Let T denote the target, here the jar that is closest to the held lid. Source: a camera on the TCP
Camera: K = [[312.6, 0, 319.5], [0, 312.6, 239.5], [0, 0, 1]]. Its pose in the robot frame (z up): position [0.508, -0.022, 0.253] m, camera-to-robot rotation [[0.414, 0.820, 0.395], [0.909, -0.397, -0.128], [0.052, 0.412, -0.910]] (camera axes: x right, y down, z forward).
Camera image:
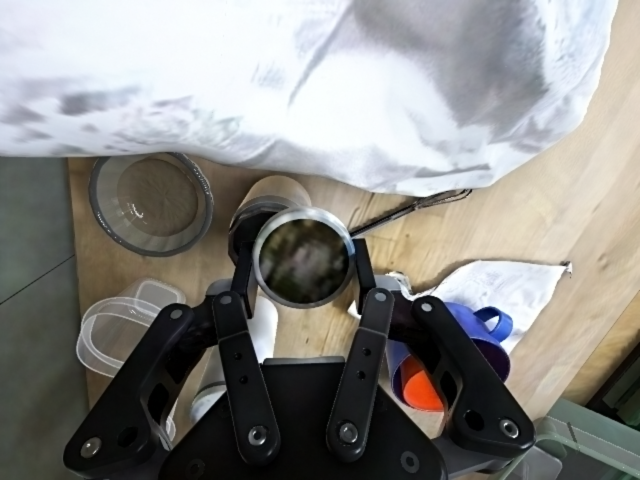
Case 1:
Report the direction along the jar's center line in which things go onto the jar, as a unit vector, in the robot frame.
[0.00, 0.00, -1.00]

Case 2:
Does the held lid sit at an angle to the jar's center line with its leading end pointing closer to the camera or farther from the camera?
Farther

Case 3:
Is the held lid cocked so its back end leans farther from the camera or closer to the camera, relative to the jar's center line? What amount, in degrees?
Closer, 5.8°

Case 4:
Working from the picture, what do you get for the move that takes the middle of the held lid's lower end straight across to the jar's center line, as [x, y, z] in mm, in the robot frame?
[-5.6, -20.4, 0.0]

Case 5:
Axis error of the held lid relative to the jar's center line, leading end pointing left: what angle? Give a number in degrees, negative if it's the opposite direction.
0.0

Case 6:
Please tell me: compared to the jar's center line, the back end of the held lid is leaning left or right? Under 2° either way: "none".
none

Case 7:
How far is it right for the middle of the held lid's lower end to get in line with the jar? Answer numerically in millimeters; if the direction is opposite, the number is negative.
-20.2

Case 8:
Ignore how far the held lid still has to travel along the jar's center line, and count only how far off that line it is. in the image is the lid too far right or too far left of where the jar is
too far right

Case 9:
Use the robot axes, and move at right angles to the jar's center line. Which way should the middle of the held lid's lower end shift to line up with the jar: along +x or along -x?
-x

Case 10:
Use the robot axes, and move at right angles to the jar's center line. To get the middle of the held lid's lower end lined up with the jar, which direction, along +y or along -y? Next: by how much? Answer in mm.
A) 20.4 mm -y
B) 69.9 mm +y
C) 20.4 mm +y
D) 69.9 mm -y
A

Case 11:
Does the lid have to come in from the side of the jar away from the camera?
No

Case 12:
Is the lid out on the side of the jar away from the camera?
No
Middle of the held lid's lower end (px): (304, 254)
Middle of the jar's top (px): (268, 248)
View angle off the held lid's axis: 21.3°
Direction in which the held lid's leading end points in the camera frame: [-0.07, -0.32, 0.95]
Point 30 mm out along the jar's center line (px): (263, 274)
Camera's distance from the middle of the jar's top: 18.8 cm
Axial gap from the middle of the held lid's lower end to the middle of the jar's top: 15.3 mm
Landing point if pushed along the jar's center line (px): (304, 243)
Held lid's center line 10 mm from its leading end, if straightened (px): (304, 263)
